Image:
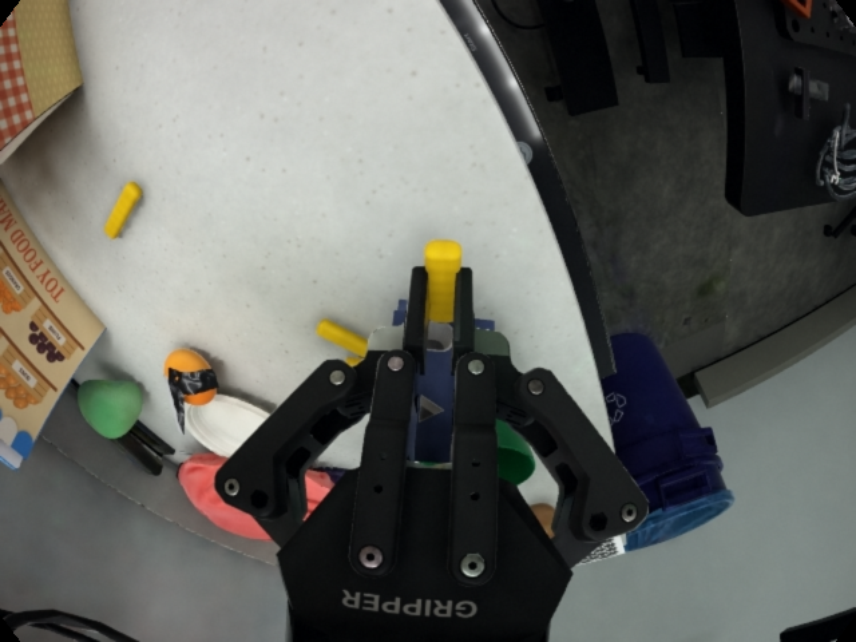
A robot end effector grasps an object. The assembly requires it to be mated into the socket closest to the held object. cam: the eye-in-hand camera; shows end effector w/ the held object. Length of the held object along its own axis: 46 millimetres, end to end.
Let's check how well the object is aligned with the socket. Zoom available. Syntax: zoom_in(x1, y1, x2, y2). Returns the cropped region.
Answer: zoom_in(330, 200, 490, 360)
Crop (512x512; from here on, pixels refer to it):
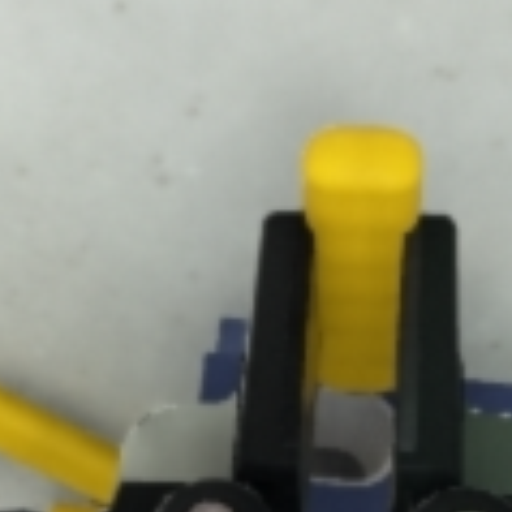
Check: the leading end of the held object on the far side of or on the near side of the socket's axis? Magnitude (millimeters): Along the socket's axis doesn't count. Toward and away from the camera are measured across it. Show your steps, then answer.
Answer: Leading end at [359, 373], socket at [332, 434]
Gap along the axis ≈ 3.7 mm
Pushed straight in, it lands at [355, 382]
Its miss has a component of 57.7 px to the far side
Scale that way ≈ 6.56 px/mm
Offset = 57.7 / 6.56 = 8.8 mm
=> 8.8 mm to the far side
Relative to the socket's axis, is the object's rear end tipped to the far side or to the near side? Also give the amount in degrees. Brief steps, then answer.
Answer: Leading end at [359, 373]
30 mm back along its center line: [362, 234]
If it were straight, that would be at [391, 285]
The difference has a component of 41.3 px to the far side
At about 7.44 px/mm, that's 41.3 / 7.44 = 5.6 mm
Its rear end leans asin(5.6 / 30) = 11° that way, so its leading end points to the near side
=> 11° to the far side
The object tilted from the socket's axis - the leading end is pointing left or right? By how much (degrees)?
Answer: 10° right
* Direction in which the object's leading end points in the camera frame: [0.02, 0.55, 0.84]
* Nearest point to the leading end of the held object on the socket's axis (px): [335, 427]
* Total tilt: 15°
